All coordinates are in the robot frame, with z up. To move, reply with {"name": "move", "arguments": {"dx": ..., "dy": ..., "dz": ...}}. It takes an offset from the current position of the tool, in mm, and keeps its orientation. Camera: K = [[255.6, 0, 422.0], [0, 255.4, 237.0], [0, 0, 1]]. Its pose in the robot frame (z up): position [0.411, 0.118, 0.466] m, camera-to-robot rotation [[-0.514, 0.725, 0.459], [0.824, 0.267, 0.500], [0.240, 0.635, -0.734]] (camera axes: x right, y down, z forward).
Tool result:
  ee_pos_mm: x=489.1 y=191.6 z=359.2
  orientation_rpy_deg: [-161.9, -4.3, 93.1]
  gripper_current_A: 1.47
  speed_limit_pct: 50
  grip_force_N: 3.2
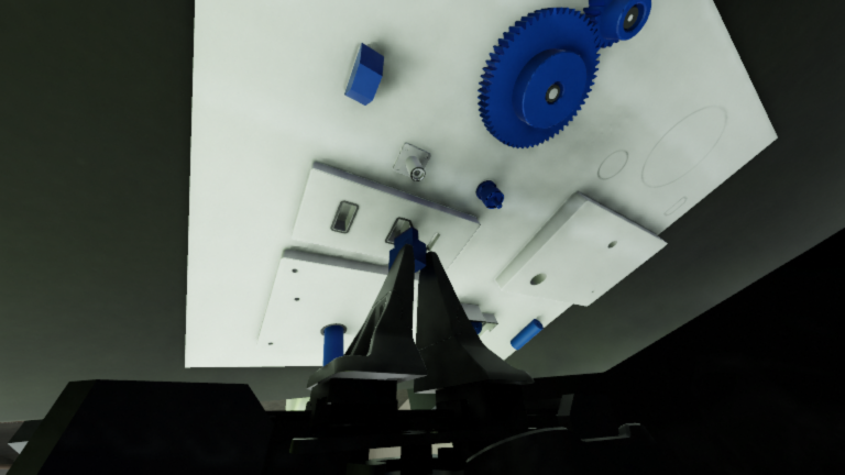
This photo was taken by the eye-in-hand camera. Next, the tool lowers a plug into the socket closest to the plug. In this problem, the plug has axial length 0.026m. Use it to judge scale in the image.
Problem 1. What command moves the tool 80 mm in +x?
{"name": "move", "arguments": {"dx": 80.0, "dy": 0.0, "dz": 0.0}}
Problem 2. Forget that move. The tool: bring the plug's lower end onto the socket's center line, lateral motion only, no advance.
{"name": "move", "arguments": {"dx": 2.3, "dy": -3.4, "dz": 0.0}}
